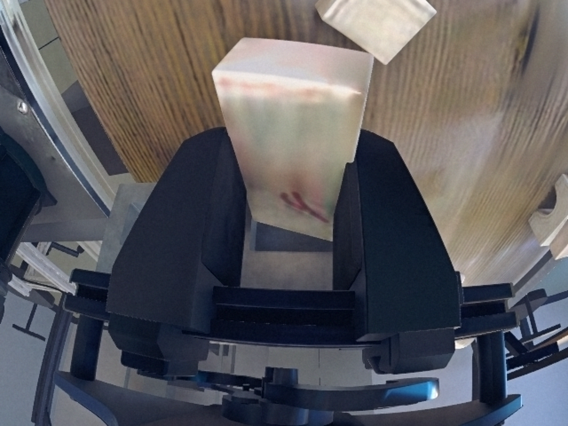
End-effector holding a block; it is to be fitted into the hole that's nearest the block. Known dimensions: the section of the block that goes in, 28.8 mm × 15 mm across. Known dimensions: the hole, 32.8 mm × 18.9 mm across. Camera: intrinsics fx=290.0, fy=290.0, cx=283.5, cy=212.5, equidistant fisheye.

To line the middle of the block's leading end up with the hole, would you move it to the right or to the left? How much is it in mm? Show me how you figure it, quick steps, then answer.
Leading end at [298, 213], hole at [297, 226]
Gap along the axis ≈ 2.2 mm
Pushed straight in, it lands at [298, 215]
Its miss has a component of 0.5 px to the right
Scale that way ≈ 2.85 px/mm
Offset = 0.5 / 2.85 = 0.2 mm
So: 0.2 mm left

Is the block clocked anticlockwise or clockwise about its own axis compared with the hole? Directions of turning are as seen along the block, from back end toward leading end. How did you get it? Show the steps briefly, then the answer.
Across its leading end, its midline runs from [259, 203] to [338, 223]
Matched to the hole, that would run from [257, 213] to [339, 213]
So it's rolled about 16° clockwise
So: clockwise

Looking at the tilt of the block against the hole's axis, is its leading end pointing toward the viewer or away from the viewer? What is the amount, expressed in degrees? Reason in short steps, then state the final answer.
If it were straight, the block would be seen about 28° from end-on
It's seen about 29° from end-on
Its back end leans 29 - 28 = 1° away from the viewer, so its leading end points toward the viewer
So: 1° toward

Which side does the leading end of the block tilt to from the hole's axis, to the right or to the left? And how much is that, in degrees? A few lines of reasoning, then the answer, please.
Leading end at [298, 213]
50 mm back along its center line: [296, 96]
If it were straight, that would be at [301, 100]
The difference has a component of 4.3 px to the left
At about 4.82 px/mm, that's 4.3 / 4.82 = 0.9 mm
Its back end leans asin(0.9 / 50) = 1° that way, so its leading end points to the right
So: 1° right

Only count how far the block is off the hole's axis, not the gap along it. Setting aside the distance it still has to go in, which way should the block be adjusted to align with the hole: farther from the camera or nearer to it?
Nearer

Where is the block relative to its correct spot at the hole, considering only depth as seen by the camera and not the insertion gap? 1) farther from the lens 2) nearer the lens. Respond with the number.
1

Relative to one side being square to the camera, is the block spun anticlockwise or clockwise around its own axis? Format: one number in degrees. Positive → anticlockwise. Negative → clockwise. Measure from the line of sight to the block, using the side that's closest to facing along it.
-17

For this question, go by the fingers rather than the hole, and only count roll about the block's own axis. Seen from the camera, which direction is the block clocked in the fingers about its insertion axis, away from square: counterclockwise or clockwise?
clockwise

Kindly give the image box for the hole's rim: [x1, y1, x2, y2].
[249, 202, 345, 251]

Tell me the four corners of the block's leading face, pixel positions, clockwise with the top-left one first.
[266, 186], [343, 205], [333, 242], [252, 220]

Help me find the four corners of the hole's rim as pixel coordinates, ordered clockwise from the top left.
[253, 202], [342, 203], [345, 251], [249, 250]

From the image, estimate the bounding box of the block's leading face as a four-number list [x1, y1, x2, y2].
[252, 186, 343, 242]

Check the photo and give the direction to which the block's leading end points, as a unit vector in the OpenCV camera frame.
[0.05, 0.49, 0.87]

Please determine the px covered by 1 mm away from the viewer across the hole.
2.6

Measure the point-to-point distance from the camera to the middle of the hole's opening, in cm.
10.1 cm
